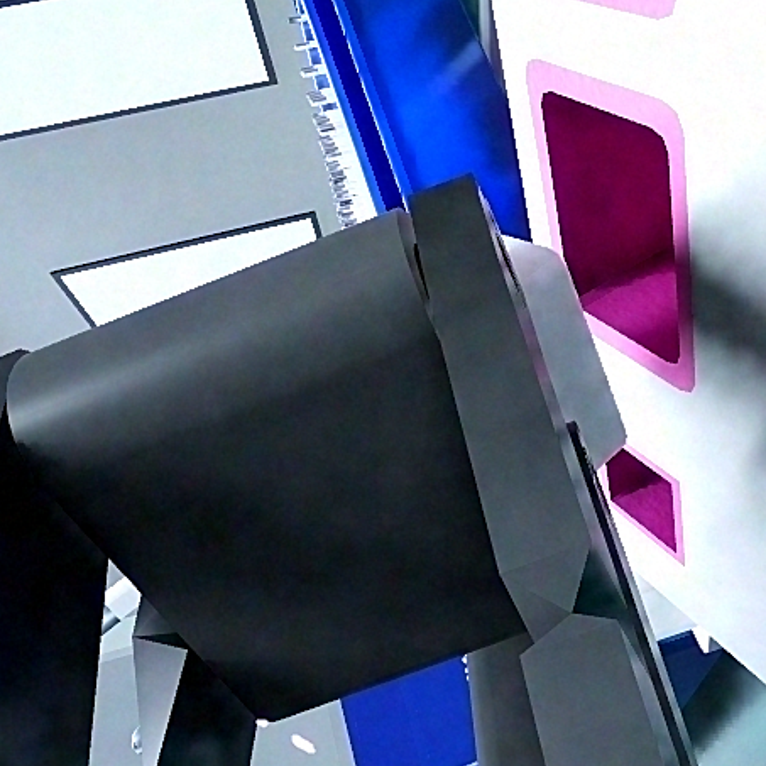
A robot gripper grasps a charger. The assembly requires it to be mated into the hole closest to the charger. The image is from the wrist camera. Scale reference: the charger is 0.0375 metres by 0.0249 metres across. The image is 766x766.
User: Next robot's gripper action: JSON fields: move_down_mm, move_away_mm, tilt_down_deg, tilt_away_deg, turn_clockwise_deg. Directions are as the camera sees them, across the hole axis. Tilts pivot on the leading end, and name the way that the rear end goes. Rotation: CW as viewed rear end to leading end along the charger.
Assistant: {"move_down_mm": -9.4, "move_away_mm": -0.2, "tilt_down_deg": -8, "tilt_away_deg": 1, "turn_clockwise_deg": 8}
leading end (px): x=547, y=333
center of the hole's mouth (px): x=611, y=231
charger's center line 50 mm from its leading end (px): x=288, y=546
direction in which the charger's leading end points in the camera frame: [0.71, -0.59, 0.39]
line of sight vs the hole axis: 58.1°
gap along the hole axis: 18.9 mm
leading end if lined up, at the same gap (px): x=519, y=281
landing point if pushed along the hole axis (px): x=637, y=281
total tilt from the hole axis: 8.4°
